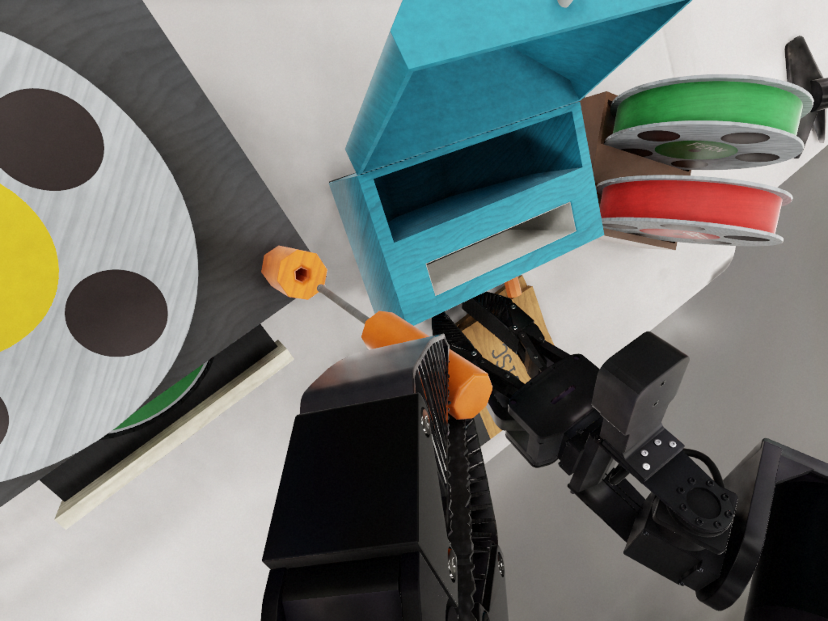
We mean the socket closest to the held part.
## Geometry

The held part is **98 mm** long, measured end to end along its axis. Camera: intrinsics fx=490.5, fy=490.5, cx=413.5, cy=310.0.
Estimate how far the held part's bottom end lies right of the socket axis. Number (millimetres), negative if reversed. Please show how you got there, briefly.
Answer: Leading end at (319, 287), socket at (302, 275)
Gap along the axis ≈ 23.4 mm
Pushed straight in, it lands at (305, 281)
Its miss has a component of 2.6 px right
Scale that way ≈ 2.16 px/mm
Offset = 2.6 / 2.16 = 1.2 mm
Answer: 1.2
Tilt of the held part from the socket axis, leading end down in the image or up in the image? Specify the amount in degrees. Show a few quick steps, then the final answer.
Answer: Leading end at (319, 287)
50 mm back along its center line: (381, 331)
If it were straight, that would be at (359, 304)
The difference has a component of 30.0 px down in the image
At about 2.91 px/mm, that's 30.0 / 2.91 = 10.3 mm
Its rear end leans asin(10.3 / 50) = 12° that way, so its leading end points up in the image
Answer: 12° up
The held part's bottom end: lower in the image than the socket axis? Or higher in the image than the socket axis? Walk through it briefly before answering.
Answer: Leading end at (319, 287), socket at (302, 275)
Gap along the axis ≈ 23.4 mm
Pushed straight in, it lands at (305, 281)
Its miss has a component of 6.3 px down in the image
Scale that way ≈ 2.16 px/mm
Offset = 6.3 / 2.16 = 2.9 mm
Answer: Lower
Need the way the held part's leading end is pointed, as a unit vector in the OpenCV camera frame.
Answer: [-0.57, -0.34, 0.74]
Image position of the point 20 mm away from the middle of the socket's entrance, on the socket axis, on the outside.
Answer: (314, 279)
